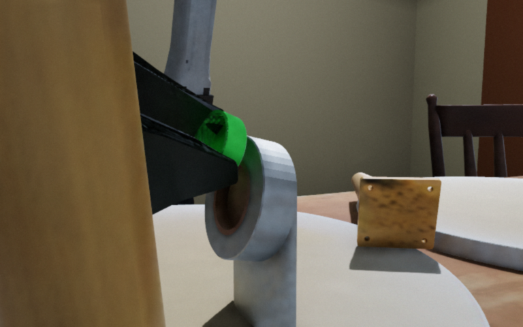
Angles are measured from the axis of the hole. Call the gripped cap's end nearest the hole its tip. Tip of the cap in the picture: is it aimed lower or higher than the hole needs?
lower
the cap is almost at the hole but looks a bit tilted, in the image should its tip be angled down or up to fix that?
its tip should be angled up.
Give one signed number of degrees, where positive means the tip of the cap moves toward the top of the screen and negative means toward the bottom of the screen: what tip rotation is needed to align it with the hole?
6
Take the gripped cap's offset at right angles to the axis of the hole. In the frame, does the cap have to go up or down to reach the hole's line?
It has to go down in the frame.
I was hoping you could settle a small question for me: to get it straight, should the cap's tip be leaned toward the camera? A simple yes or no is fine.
Yes
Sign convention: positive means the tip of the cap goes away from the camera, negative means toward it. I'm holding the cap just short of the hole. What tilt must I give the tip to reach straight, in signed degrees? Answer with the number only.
-5
